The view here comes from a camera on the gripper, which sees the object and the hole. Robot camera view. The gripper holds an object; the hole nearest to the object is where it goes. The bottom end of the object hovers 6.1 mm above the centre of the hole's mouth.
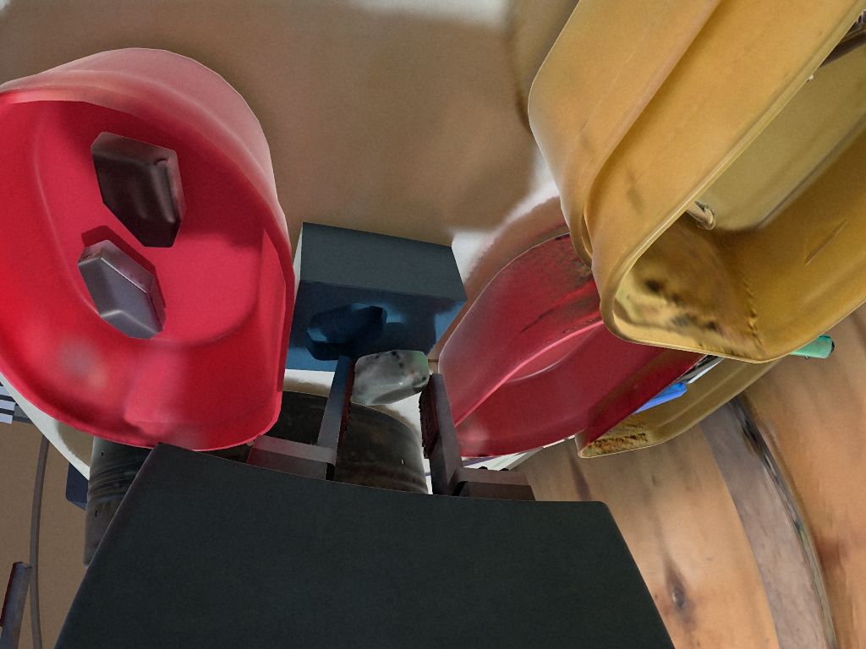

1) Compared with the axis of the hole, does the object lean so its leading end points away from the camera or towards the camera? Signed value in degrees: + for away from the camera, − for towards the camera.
-11.8

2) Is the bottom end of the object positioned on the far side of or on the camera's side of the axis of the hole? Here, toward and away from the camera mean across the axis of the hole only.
Far side

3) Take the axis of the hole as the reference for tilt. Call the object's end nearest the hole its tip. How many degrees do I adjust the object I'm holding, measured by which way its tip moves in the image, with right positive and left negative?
-2.1°

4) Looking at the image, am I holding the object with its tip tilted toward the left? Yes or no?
No

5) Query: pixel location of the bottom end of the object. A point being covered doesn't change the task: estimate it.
(386, 362)

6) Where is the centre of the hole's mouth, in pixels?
(344, 335)

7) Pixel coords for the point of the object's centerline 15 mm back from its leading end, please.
(389, 392)

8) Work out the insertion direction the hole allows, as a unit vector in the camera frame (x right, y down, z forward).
[-0.19, -0.81, 0.56]

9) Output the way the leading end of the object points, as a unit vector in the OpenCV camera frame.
[-0.13, -0.91, 0.39]

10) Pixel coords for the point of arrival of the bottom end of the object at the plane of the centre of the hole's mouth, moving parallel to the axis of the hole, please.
(384, 351)

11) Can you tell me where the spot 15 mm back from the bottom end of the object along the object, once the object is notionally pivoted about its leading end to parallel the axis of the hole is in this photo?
(390, 390)

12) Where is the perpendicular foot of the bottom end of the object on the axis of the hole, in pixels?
(345, 346)
